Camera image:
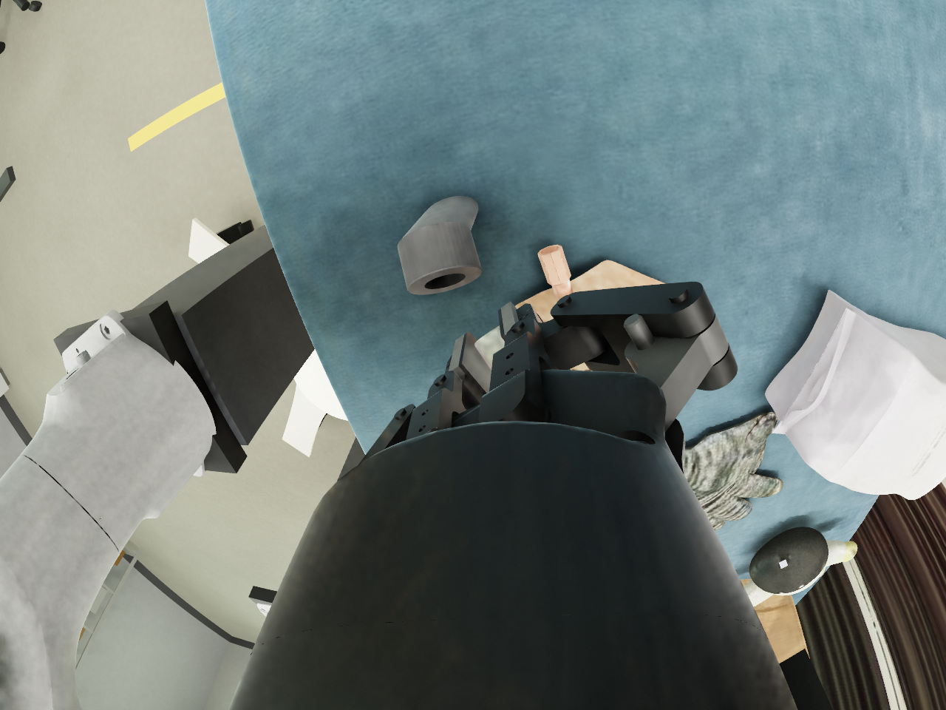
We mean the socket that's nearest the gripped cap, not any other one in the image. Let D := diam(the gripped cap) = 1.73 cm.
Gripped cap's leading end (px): (490, 332)
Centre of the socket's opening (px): (445, 281)
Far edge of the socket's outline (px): (447, 286)
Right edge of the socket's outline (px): (465, 275)
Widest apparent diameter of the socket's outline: 42 px
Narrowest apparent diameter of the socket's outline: 12 px
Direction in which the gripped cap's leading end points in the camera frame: [-0.55, -0.83, 0.05]
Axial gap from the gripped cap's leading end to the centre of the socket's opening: 26.1 mm
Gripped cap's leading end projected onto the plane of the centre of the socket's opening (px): (474, 277)
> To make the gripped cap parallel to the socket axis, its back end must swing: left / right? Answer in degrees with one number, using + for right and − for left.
-19
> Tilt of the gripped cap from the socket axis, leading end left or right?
Left
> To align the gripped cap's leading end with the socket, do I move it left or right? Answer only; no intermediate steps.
Left
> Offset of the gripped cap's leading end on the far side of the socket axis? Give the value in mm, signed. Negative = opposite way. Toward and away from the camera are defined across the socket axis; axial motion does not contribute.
5.6
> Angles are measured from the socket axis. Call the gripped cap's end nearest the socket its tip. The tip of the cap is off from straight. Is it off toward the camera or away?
toward
